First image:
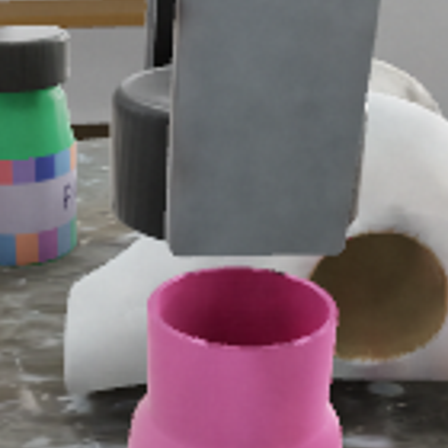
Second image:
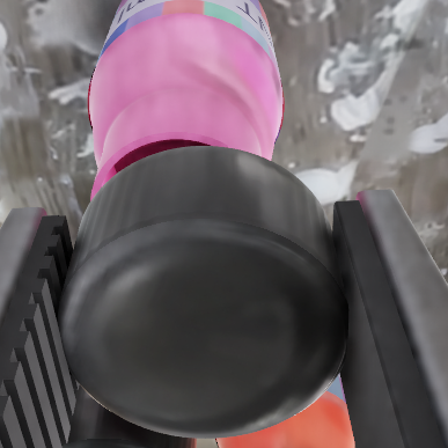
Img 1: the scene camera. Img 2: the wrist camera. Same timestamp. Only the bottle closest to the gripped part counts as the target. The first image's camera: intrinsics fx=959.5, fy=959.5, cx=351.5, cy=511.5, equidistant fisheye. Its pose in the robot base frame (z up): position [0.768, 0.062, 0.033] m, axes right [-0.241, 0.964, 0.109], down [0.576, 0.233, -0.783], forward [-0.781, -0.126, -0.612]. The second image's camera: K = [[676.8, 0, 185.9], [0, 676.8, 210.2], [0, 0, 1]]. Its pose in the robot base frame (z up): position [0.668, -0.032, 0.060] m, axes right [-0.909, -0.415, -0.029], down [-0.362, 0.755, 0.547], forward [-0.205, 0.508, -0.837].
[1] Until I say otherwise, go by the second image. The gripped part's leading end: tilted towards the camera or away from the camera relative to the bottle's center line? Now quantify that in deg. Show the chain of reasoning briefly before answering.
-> If it were straight, the gripped part would be seen about 37° from end-on
It's seen about 37° from end-on
Its back end leans 37 - 37 = 0°
Answer: 0°
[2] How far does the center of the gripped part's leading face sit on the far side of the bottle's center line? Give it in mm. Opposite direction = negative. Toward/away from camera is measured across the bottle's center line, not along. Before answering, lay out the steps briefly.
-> The second image: leading end at [204, 258], bottle at [178, 211]
The first image: leading end at [234, 203], bottle at [242, 304]
Let g be the gap along the axis, d the offset away from the second image's camera, and s the offset to the right in the second image
s ≈ 4.2 mm
In the second image it looks 6.3 mm out along the axis: 0.55 g + 0.84 d - 0.03 s = 6.3
In the first image it looks 14.6 mm out along the axis: 0.9 g + 0.04 d + 0.44 s = 14.6
Solving: g = 14.2 mm, d = -1.7 mm
Answer: -1.7
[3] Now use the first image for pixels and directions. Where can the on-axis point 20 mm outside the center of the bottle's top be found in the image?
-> [251, 175]
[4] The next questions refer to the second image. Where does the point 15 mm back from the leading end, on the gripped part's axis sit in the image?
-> [203, 332]
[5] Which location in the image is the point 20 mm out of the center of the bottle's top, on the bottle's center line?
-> [172, 293]
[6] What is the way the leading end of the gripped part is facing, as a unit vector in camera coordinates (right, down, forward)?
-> [0.03, -0.54, 0.84]
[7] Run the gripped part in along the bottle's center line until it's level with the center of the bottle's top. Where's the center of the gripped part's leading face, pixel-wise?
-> [205, 202]
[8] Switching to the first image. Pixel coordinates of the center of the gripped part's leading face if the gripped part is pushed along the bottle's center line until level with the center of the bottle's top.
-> [229, 292]
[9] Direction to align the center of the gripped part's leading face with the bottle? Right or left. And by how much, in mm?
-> right, 2.1 mm
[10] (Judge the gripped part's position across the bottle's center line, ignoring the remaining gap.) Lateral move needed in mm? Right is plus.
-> 2.1 mm
